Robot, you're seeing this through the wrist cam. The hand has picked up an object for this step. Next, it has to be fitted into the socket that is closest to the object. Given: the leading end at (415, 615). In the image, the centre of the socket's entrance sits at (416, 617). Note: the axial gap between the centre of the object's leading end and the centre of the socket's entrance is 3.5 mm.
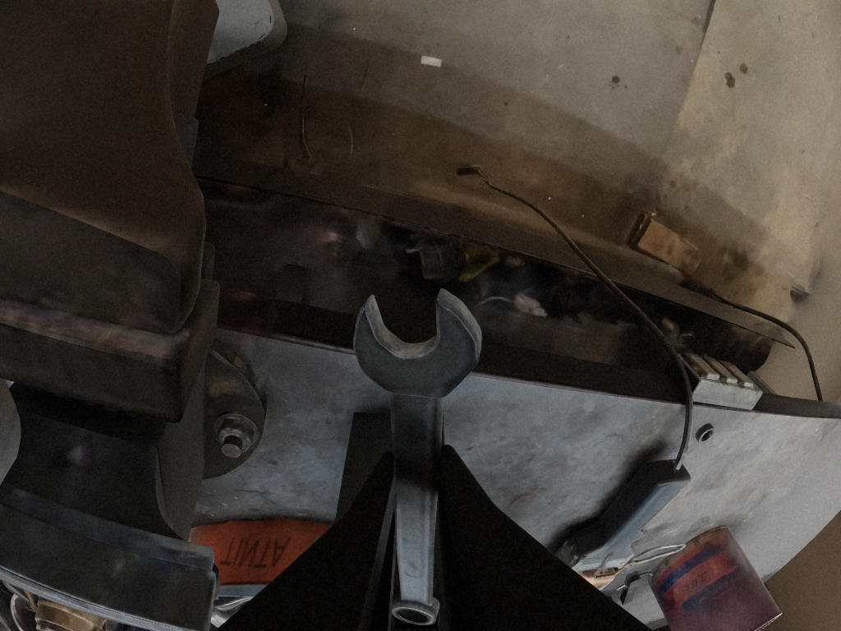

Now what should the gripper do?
Turn the object 13 deg anticlockwise, as seen from its rear end. Then guide it straight in.
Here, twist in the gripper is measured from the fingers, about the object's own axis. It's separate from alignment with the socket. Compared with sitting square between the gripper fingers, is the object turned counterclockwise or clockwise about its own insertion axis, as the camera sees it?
Clockwise
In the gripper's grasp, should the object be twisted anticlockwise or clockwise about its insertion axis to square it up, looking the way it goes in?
Anticlockwise
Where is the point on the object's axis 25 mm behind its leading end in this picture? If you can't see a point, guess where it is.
(415, 594)
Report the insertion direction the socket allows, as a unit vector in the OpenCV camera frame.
[-0.01, 0.86, 0.50]
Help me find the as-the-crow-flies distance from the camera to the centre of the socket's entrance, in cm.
20.9 cm
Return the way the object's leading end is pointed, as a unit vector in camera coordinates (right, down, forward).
[-0.01, 0.87, 0.50]
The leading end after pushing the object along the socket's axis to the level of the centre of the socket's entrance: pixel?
(415, 618)
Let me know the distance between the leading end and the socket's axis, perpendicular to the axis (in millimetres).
0 mm
